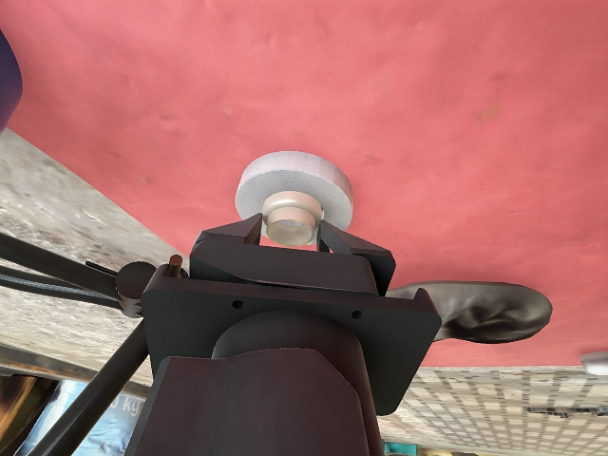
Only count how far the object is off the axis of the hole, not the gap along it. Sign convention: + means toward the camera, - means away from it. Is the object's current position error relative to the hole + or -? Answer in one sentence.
The error is +.
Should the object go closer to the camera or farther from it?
Farther
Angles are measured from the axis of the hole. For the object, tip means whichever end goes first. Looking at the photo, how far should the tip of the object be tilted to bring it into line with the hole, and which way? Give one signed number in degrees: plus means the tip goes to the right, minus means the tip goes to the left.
4°
